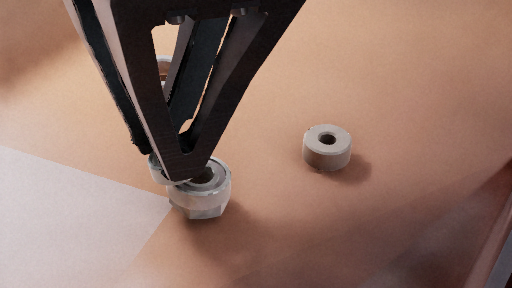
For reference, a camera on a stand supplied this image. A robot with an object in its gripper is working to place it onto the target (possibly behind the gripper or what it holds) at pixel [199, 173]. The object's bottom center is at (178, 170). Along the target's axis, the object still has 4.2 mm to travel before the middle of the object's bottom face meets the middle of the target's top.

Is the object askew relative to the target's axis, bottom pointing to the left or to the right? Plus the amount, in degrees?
right, 18.2°
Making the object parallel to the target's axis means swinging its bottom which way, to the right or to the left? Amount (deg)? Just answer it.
left, 18.2°
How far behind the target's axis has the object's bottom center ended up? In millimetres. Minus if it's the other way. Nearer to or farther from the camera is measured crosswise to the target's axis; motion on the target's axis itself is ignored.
-4
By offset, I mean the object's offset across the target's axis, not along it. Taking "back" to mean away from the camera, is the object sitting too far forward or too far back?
too far forward
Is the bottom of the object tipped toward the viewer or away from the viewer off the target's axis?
toward
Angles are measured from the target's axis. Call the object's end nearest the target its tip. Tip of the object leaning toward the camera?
Yes
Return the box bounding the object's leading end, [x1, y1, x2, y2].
[152, 154, 203, 186]
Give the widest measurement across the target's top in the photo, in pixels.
65 px
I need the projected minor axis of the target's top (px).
41 px
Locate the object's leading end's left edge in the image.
(152, 176)
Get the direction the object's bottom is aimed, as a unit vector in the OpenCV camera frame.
[0.26, 0.81, 0.53]
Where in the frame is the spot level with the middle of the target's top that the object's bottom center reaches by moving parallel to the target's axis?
(178, 180)
